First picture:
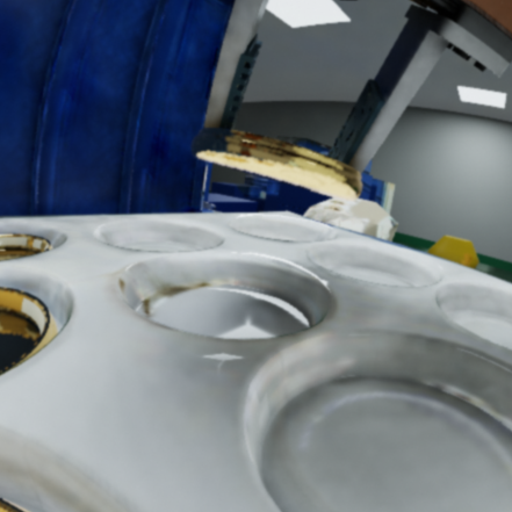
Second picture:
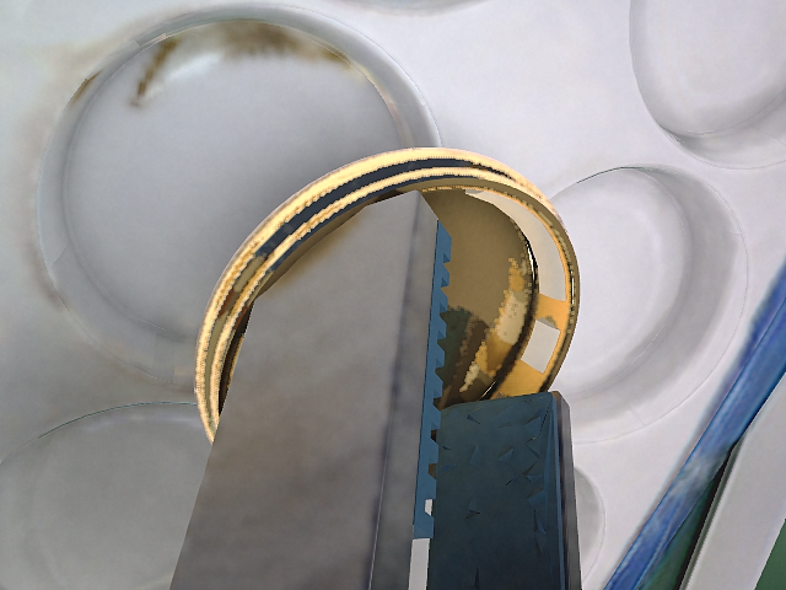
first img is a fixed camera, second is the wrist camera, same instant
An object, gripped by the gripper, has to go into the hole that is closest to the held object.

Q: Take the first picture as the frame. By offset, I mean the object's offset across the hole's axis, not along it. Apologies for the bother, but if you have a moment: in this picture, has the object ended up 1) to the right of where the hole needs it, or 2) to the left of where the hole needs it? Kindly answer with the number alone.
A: 1
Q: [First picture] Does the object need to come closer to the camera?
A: Yes.
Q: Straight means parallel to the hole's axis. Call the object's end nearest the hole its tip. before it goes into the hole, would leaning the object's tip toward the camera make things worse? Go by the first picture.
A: yes
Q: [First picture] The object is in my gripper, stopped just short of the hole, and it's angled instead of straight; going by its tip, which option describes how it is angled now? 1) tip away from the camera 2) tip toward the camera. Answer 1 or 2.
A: 2
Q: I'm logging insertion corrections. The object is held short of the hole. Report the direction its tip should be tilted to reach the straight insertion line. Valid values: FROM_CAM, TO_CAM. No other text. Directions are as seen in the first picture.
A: FROM_CAM
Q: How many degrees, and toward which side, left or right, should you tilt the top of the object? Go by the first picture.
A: 8 degrees, left
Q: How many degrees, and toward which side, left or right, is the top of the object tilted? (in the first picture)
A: 8 degrees, right
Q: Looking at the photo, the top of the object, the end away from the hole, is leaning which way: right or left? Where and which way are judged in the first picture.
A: right
